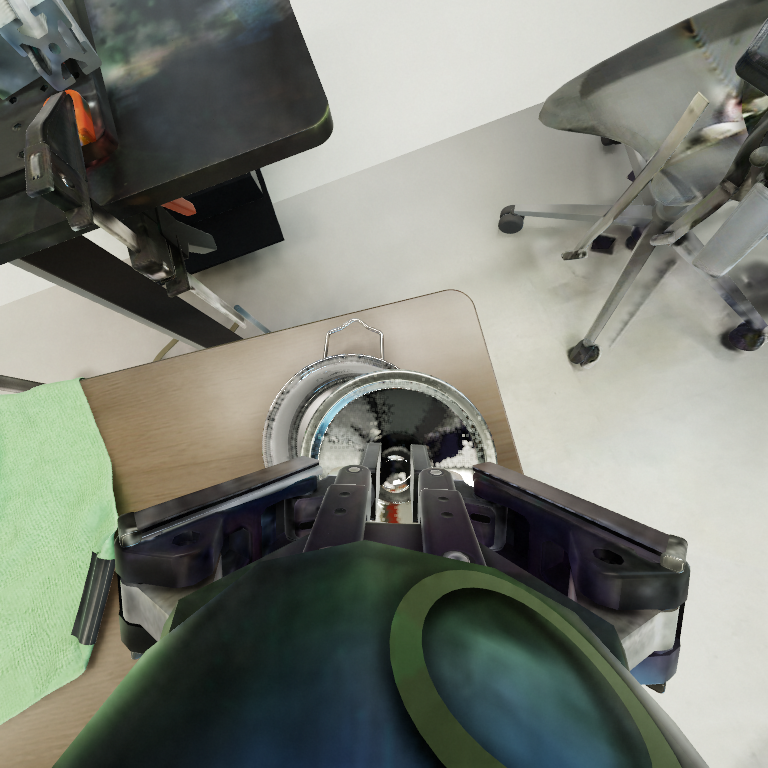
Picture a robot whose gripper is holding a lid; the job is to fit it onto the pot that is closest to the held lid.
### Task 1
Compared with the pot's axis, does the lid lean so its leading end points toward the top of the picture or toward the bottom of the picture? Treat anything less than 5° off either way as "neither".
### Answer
Up

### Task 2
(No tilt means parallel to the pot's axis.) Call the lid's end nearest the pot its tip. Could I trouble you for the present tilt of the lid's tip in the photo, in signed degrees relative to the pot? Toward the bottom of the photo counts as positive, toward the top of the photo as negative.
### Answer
-16.1°

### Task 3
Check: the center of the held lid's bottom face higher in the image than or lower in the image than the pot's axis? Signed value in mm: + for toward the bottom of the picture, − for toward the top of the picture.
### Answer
13.6

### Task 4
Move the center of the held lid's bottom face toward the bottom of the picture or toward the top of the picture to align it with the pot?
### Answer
Up
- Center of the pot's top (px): [348, 439]
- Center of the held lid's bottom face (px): [396, 466]
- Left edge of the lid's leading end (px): [314, 465]
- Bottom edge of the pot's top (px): [346, 534]
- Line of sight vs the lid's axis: 19.4°
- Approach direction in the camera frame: [0.08, 0.17, 0.98]
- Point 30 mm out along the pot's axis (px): [336, 438]
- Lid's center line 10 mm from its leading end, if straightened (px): [395, 467]
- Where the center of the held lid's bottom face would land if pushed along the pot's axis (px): [397, 464]
